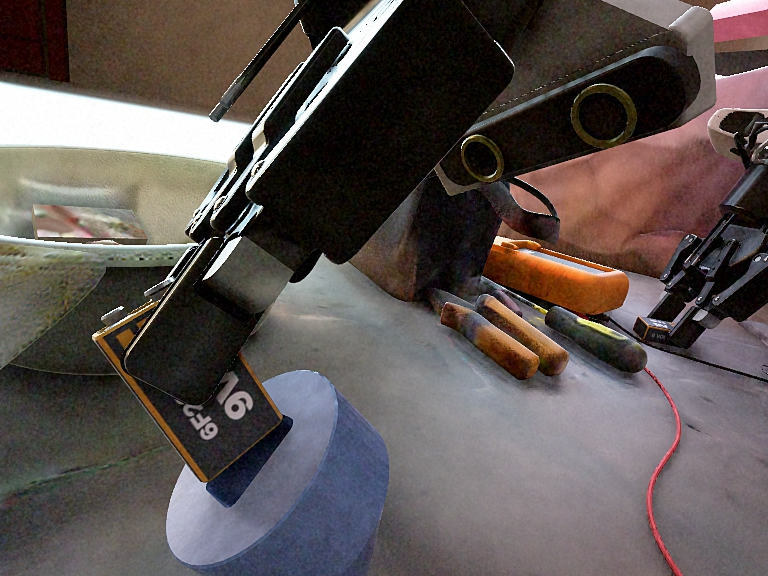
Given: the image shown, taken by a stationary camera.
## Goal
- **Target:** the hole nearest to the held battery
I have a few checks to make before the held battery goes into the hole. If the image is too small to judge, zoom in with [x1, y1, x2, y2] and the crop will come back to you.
[40, 186, 430, 576]
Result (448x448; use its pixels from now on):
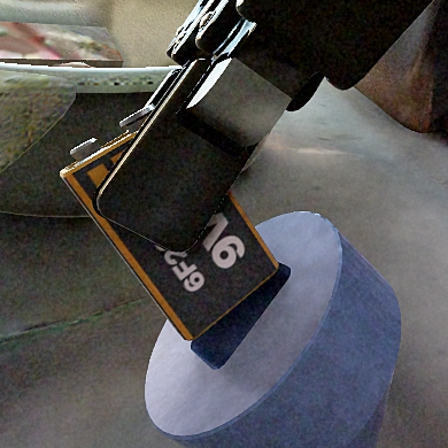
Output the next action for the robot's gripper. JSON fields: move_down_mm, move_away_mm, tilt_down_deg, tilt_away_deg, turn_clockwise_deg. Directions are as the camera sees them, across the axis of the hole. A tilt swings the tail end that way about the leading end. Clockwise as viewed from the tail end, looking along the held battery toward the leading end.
{"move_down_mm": 0.2, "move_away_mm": 0.5, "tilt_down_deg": 14, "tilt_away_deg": -8, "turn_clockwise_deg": -3}
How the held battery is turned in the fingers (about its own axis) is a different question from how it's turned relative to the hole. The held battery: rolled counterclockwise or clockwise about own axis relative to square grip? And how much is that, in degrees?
2 degrees counterclockwise
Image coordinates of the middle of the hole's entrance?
[240, 308]
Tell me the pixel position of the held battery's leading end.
[227, 296]
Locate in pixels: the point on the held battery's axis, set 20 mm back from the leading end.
[181, 230]
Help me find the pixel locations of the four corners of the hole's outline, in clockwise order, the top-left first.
[259, 253], [295, 269], [217, 374], [186, 345]
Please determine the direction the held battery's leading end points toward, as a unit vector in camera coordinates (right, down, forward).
[0.46, 0.85, 0.26]
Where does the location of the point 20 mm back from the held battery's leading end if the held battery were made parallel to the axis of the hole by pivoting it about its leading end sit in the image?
[167, 247]
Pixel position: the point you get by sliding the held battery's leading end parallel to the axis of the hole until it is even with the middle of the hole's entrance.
[242, 308]
